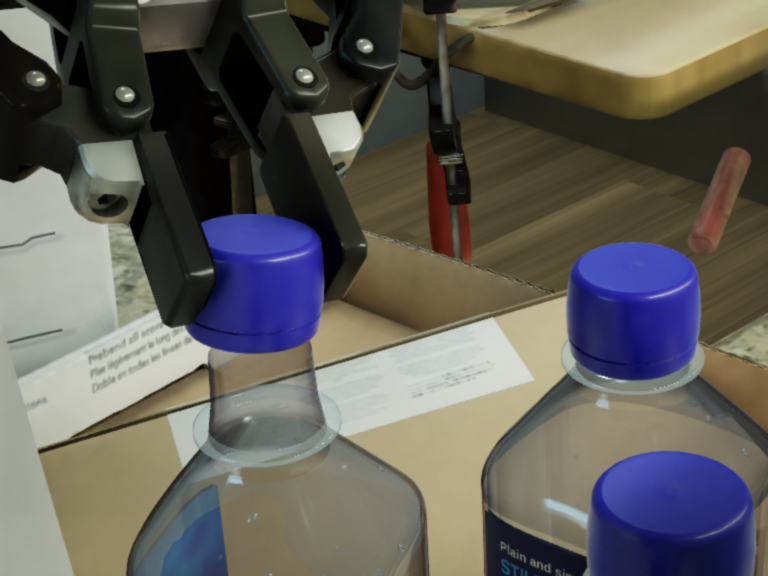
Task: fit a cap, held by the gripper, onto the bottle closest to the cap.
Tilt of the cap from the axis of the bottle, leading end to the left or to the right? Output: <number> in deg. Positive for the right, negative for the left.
-6.2
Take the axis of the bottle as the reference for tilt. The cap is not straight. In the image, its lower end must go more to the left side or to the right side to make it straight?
right
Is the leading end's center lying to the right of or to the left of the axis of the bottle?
Left
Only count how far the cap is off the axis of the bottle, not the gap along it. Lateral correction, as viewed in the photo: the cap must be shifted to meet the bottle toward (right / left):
Right
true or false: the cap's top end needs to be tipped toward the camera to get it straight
true
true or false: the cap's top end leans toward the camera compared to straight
false
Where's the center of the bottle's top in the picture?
(259, 351)
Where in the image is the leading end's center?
(252, 327)
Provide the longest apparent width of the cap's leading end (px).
135 px
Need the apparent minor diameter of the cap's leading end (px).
53 px
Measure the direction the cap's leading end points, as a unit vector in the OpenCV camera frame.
[-0.04, 0.93, 0.37]
